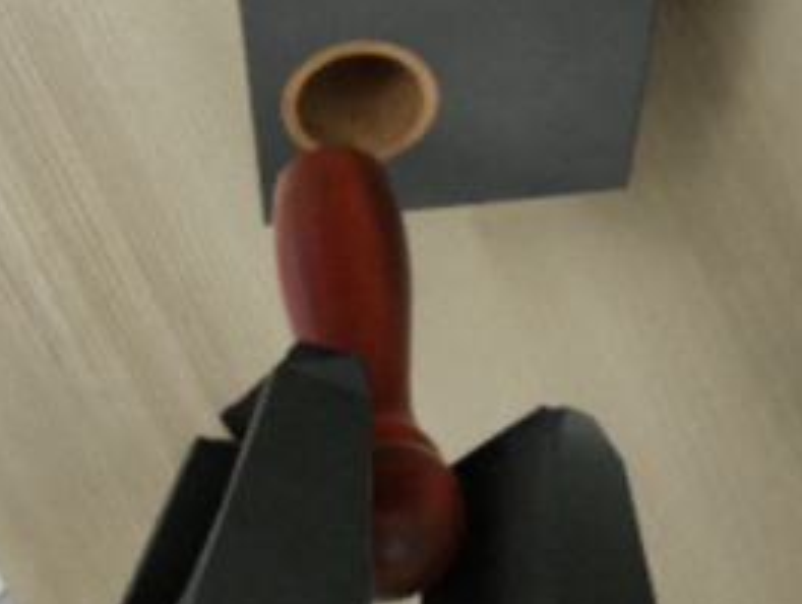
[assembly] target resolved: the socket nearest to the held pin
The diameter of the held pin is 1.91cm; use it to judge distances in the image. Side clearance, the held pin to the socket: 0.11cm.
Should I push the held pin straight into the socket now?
No. Swing the held pin's rear end 9° away from the camera, pivoting on its leading end. Move the held pin 6.4 mm right. Then push it straight in.
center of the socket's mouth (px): [360, 105]
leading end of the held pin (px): [333, 192]
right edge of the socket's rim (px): [424, 95]
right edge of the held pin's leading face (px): [391, 182]
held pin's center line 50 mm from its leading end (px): [367, 429]
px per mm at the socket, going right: 6.1
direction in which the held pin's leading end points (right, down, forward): [-0.14, -0.55, 0.82]
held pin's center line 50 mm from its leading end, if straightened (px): [373, 471]
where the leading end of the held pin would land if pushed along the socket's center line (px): [321, 111]
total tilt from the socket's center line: 9°
